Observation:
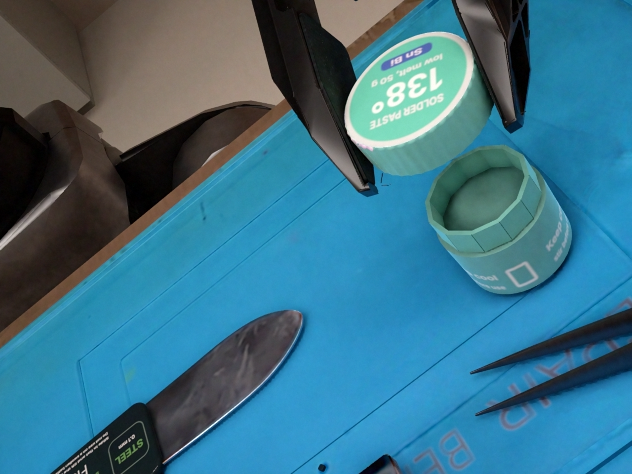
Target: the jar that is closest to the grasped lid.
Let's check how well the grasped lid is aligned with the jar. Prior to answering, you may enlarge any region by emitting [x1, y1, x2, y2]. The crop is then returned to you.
[312, 0, 632, 320]
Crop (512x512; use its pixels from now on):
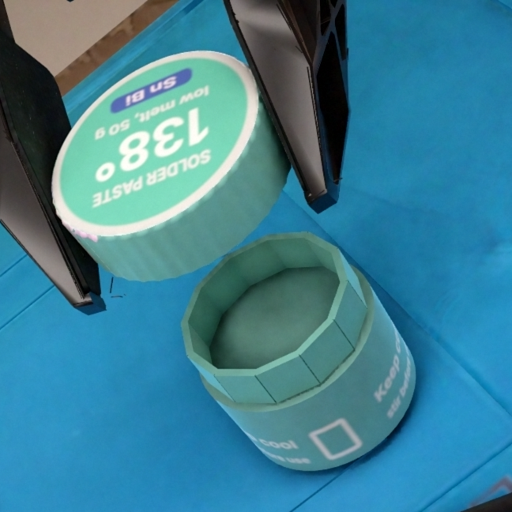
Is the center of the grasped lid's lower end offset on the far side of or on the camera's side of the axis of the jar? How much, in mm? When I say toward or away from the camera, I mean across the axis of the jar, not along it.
Camera's side, 2.4 mm
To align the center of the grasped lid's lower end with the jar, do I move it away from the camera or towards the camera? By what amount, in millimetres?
Away, 2.4 mm
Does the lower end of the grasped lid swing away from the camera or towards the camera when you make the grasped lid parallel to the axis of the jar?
Towards
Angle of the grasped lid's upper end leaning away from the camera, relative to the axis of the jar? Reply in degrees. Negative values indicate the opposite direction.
-2
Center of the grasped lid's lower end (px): (186, 187)
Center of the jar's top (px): (261, 302)
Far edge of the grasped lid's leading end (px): (144, 131)
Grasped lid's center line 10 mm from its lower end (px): (157, 148)
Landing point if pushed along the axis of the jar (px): (273, 305)
